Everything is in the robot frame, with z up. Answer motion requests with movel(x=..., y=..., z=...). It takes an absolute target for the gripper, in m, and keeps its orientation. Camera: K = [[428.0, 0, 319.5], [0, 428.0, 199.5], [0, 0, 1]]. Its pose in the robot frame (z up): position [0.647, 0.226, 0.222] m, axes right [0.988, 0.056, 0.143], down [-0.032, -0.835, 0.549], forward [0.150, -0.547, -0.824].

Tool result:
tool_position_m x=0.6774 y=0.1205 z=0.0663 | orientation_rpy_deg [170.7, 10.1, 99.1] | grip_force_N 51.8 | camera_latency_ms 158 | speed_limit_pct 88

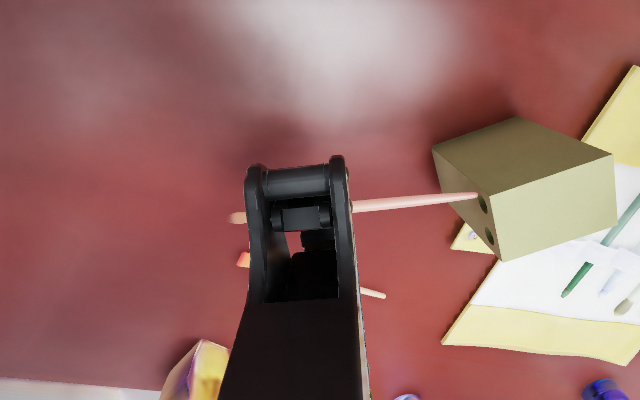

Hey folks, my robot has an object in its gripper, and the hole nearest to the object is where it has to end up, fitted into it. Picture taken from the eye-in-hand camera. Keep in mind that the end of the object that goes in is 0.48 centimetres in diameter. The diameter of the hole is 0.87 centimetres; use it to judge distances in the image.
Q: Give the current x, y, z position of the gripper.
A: x=0.6774 y=0.1205 z=0.0663

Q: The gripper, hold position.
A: movel(x=0.6774, y=0.1205, z=0.0663)
